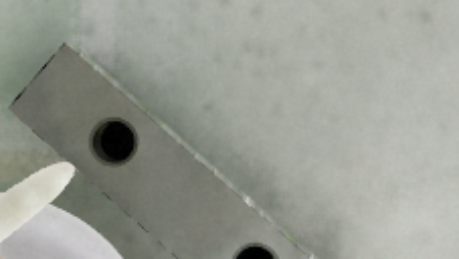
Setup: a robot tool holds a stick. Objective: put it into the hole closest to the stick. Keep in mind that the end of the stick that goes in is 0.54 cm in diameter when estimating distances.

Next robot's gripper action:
Tilt the stick's tail end 8° to the right and 7° toward the top of the picture, pivoting on its leading end. Shift the stick 1.6 mm to the right and 3.2 mm toward the top of the picture. Then guide it straight in.
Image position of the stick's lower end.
(67, 169)
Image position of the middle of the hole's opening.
(113, 142)
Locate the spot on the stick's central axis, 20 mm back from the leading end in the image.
(41, 188)
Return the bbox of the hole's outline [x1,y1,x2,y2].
[92, 121, 134, 162]
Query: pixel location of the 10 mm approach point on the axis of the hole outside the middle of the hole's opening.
(111, 142)
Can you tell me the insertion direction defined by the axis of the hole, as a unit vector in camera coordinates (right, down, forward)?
[0.15, -0.08, 0.99]
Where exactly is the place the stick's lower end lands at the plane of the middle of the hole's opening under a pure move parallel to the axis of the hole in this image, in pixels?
(106, 155)
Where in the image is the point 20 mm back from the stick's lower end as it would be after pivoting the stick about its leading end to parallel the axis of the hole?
(57, 172)
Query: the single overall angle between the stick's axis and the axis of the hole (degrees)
11°
